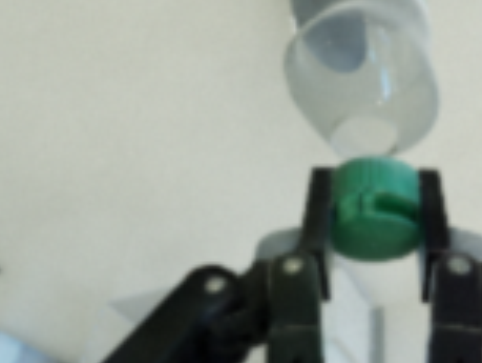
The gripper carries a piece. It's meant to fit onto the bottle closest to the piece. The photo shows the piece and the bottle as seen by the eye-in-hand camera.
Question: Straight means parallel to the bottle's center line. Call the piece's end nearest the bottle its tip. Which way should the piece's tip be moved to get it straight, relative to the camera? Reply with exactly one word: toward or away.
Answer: away
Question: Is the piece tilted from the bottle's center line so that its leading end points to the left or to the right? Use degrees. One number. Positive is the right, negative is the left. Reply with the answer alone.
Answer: 1
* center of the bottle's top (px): (364, 134)
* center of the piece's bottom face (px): (374, 183)
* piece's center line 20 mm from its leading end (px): (374, 240)
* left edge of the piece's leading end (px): (327, 183)
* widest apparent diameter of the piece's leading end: 94 px
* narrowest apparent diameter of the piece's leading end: 53 px
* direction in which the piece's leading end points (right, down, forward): [0.00, -0.82, 0.57]
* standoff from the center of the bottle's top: 26.3 mm
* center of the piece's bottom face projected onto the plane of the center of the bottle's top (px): (373, 130)
